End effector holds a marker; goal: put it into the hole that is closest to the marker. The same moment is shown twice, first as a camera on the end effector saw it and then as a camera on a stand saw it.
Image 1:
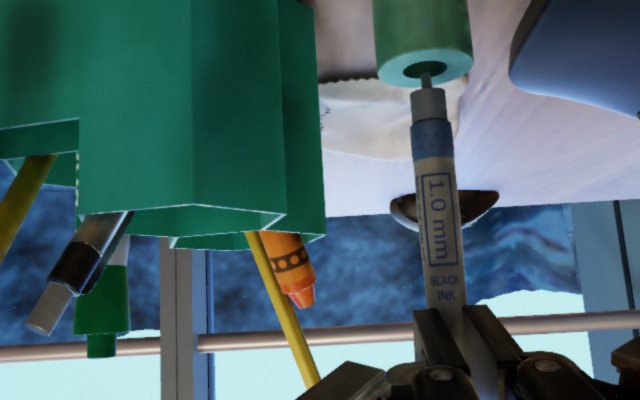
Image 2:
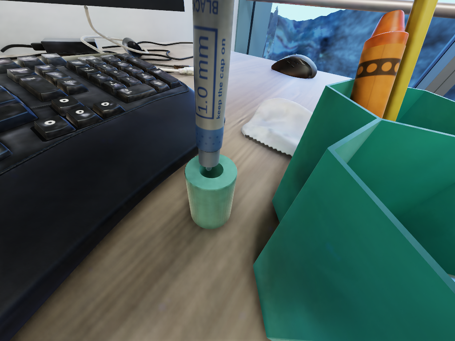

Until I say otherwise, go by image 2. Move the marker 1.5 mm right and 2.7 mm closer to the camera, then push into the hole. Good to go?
Not yet. That move goes the wrong way. Tilt the marker's tail end 2° closer to the camera, pivoting on its leading end. Shift the marker 1.5 mm right and 2.7 mm farther from the camera. Then slide it straight in.
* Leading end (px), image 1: (425, 72)
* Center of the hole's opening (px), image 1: (425, 69)
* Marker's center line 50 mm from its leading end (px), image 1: (440, 239)
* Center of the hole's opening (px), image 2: (211, 169)
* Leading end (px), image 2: (208, 170)
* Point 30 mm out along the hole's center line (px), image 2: (211, 119)
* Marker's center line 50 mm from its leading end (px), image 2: (212, 58)
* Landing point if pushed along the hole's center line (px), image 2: (208, 172)
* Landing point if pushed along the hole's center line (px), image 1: (424, 66)
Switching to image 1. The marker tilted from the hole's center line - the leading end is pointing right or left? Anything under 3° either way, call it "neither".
neither
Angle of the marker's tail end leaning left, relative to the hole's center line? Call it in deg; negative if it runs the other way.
0
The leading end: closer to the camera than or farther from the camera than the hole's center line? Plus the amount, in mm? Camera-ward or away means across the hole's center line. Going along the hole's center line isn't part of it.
Closer, 3.1 mm
